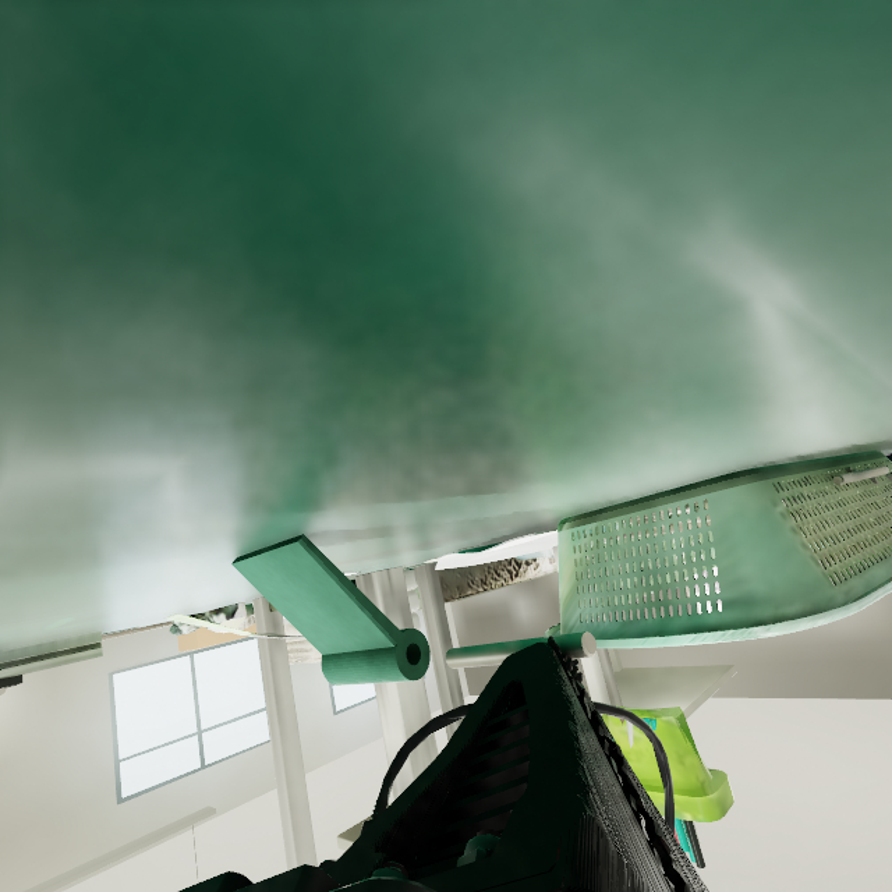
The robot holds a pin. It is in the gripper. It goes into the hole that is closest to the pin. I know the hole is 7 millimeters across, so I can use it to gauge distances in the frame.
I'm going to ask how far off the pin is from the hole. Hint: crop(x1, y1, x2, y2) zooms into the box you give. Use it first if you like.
crop(350, 590, 510, 750)
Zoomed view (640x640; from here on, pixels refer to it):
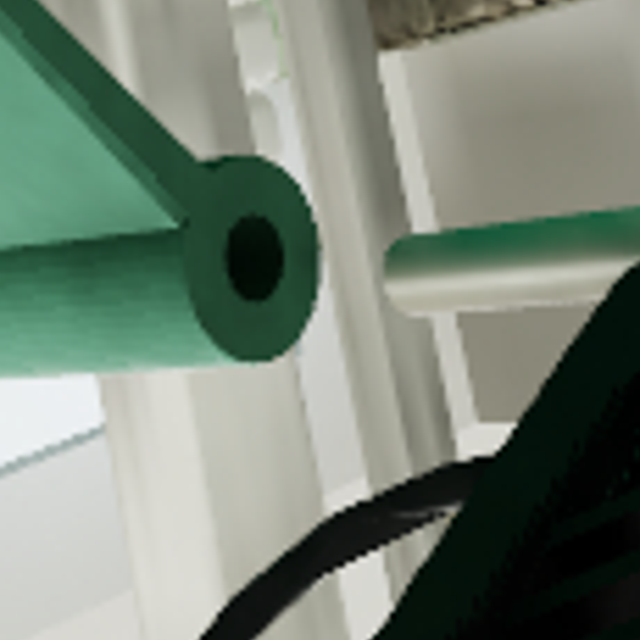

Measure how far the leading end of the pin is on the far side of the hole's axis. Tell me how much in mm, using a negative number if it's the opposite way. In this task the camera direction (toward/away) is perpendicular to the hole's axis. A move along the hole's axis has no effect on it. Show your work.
Leading end at (406, 275), hole at (254, 257)
Gap along the axis ≈ 9.4 mm
Pushed straight in, it lands at (323, 282)
Its miss has a component of 66.8 px away from the camera
Scale that way ≈ 8.33 px/mm
Offset = 66.8 / 8.33 = 8.0 mm
Answer: 8.0

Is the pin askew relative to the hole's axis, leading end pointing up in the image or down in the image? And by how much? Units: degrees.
down, 1 degree

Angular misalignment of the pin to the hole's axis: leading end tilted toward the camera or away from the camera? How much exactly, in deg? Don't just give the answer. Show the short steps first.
If it were straight, the pin would be seen about 49° from end-on
It's seen about 41° from end-on
Its rear end leans 49 - 41 = 8° toward the camera, so its leading end points away from the camera
Answer: away, 8 degrees

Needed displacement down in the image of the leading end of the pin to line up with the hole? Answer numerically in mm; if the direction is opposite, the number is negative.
-2.4

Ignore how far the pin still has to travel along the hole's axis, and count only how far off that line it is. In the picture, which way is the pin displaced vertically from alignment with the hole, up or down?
Down

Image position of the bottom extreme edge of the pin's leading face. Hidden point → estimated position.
(409, 316)

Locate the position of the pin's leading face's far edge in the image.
(434, 272)

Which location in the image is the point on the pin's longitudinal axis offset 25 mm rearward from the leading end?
(626, 252)

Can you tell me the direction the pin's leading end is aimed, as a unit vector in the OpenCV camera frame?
[-0.65, 0.34, 0.68]

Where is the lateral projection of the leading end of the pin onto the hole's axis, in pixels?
(337, 249)

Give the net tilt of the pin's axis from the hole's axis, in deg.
8 degrees
